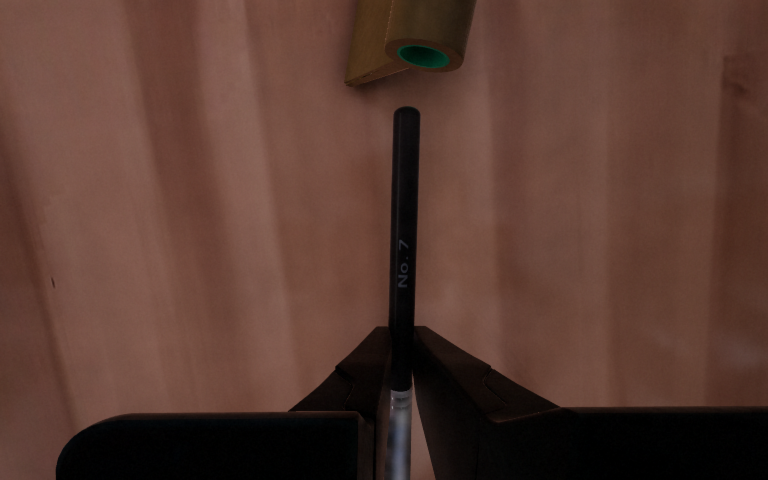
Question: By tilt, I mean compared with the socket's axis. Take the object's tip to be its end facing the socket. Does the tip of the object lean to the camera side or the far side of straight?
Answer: It leans to the camera side, by 4°.

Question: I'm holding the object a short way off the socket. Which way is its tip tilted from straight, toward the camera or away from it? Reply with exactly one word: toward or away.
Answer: toward

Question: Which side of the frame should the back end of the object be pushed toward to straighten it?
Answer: Left

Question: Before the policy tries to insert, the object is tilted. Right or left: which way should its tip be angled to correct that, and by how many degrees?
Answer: Right, 10 degrees

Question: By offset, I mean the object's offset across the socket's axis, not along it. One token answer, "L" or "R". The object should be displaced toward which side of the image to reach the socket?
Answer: R
